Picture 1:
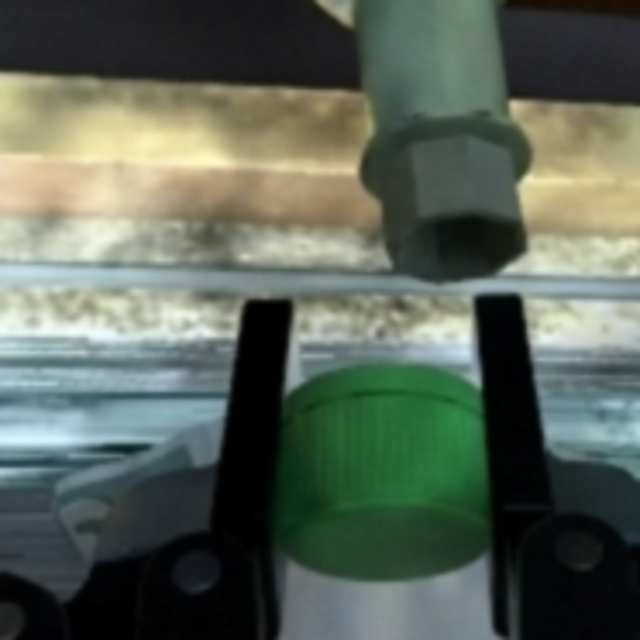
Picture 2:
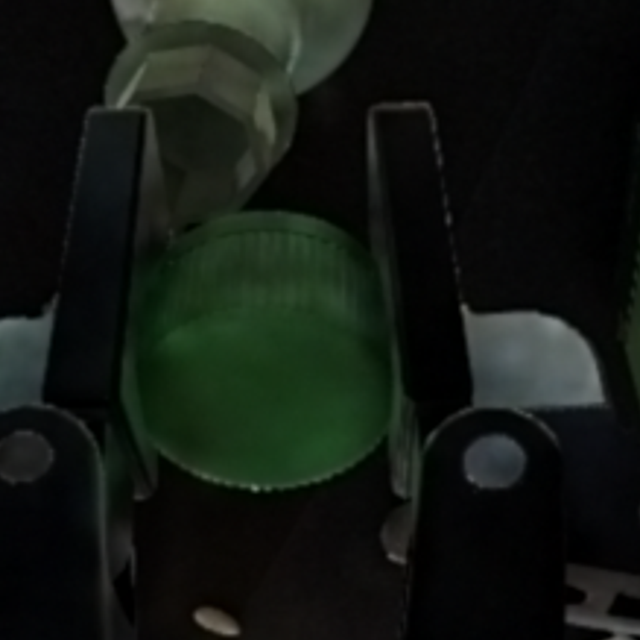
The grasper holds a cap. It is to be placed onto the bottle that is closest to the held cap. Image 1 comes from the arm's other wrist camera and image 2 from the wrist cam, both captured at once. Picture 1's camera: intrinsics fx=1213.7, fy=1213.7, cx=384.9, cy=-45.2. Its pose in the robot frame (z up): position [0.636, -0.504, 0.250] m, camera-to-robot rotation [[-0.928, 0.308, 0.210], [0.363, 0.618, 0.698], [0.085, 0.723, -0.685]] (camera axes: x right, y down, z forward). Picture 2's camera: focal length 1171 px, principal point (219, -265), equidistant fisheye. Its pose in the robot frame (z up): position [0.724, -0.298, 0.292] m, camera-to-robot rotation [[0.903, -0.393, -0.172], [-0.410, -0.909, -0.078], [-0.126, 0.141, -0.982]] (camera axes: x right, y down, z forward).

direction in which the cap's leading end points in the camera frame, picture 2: [0.06, -0.18, 0.98]

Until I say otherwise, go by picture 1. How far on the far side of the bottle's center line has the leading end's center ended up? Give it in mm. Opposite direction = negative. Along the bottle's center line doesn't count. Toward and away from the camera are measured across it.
-6.3

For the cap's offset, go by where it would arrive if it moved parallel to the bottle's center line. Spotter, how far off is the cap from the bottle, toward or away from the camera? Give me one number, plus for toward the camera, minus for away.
+6.3 mm
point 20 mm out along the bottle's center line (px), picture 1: (477, 384)
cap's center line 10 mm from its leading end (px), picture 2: (265, 369)
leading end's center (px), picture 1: (384, 413)
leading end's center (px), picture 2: (267, 309)
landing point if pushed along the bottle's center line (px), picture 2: (285, 194)

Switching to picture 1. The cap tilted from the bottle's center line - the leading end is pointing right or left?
right
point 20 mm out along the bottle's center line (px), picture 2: (155, 240)
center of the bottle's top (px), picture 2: (183, 156)
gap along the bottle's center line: 25.0 mm
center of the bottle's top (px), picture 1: (457, 248)
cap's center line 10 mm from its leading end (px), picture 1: (386, 495)
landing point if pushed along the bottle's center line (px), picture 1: (369, 235)
